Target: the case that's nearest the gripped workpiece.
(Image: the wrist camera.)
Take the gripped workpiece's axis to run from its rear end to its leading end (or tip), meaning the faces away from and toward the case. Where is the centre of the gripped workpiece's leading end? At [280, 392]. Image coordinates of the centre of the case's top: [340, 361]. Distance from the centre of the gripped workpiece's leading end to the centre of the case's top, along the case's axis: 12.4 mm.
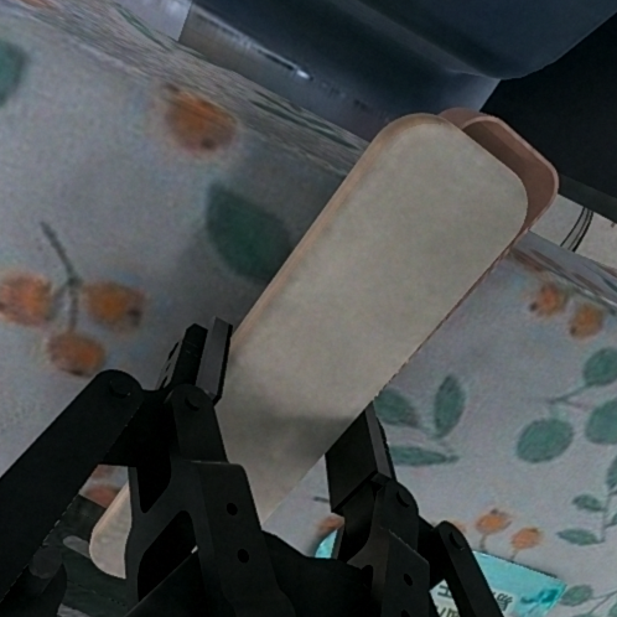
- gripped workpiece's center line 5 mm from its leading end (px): [281, 402]
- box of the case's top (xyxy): [152, 98, 574, 539]
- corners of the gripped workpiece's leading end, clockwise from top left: [408, 89], [539, 193], [199, 583], [78, 548]
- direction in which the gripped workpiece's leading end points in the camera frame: [-0.12, -0.42, 0.90]
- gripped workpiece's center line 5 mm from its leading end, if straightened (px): [281, 402]
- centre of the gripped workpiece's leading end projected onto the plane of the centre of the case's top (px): [277, 369]

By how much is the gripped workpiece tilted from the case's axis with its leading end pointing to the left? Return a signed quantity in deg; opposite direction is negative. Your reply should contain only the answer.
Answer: 0

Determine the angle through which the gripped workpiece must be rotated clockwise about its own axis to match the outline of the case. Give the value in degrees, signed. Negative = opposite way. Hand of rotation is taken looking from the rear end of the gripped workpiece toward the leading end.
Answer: 1
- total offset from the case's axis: 23.1 mm
